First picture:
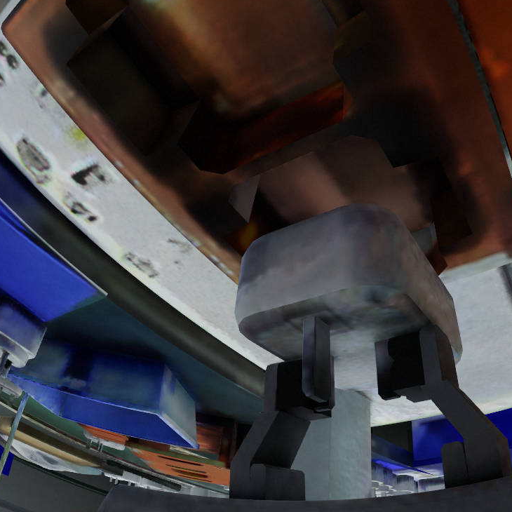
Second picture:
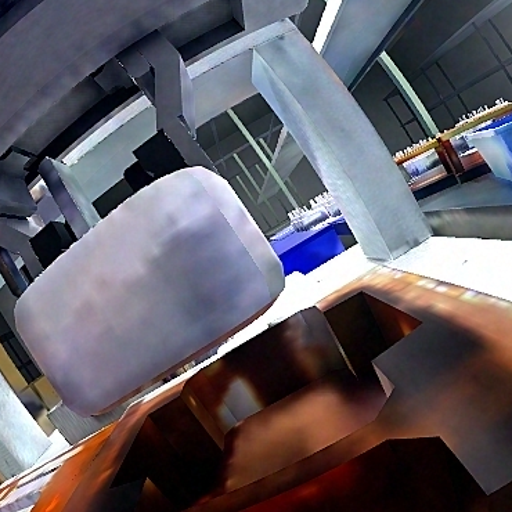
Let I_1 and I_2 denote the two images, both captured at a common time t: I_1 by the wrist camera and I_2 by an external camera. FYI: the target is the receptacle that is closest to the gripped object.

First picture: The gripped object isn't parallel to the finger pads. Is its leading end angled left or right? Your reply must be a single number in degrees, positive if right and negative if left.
0
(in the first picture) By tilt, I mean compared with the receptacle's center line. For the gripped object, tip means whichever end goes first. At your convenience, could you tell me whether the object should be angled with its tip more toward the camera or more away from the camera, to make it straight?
Away
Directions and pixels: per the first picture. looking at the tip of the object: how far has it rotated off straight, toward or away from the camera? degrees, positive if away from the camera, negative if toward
-3°
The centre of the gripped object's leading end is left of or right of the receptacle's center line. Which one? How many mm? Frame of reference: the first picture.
right, 4 mm
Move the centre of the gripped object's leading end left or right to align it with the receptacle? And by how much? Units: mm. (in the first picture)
left, 4 mm
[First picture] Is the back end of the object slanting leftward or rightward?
It slants rightward.
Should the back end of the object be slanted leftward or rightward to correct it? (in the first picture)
It should be slanted leftward.
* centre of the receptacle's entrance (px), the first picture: (346, 237)
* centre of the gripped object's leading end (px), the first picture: (357, 277)
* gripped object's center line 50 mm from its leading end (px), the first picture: (364, 411)
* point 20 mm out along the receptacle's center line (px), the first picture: (345, 278)
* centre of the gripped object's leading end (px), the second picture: (200, 333)
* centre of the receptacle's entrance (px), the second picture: (249, 384)
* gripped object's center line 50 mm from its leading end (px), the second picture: (107, 192)
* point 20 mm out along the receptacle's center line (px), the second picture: (211, 327)
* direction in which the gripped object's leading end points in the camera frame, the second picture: [0.55, 0.83, 0.12]
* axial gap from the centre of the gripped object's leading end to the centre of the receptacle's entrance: 20 mm
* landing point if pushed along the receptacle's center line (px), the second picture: (238, 388)
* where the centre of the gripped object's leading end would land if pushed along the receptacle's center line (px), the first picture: (356, 236)
